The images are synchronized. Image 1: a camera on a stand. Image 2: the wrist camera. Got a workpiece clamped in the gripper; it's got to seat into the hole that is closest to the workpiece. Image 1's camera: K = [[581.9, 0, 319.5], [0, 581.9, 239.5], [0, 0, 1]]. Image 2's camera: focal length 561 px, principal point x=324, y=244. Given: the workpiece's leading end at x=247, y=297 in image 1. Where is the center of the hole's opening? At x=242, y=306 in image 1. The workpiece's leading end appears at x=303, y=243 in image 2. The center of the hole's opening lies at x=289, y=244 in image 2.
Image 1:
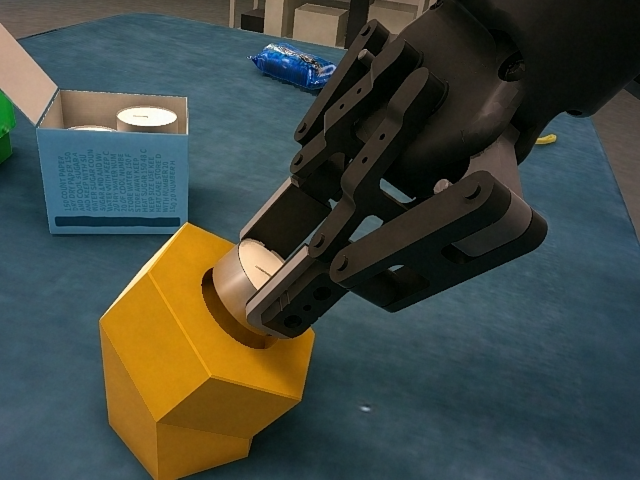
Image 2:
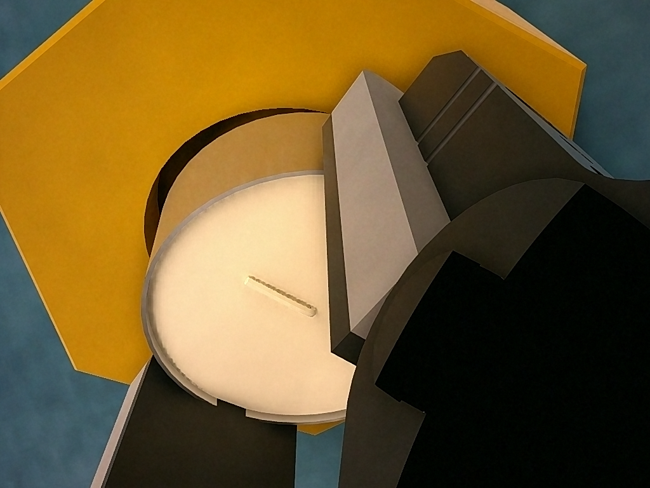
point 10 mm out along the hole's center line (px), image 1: x=258, y=292
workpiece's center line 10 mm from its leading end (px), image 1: x=264, y=283
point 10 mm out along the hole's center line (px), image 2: x=288, y=288
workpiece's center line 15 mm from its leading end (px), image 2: x=313, y=318
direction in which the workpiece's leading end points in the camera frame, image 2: [-0.10, -0.57, 0.81]
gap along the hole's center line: 0.31 cm
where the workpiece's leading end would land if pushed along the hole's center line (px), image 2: x=303, y=231
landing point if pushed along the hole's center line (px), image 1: x=242, y=301
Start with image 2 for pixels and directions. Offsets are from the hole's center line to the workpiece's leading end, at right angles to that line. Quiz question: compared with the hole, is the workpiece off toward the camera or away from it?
Toward it
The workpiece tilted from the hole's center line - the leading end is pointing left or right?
left
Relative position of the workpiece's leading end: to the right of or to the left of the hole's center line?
right
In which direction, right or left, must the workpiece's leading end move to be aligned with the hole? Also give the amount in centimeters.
left, 0.20 cm
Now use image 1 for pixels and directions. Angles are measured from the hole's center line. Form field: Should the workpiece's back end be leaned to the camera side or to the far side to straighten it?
The back end should be leaned 3.5° to the camera side.
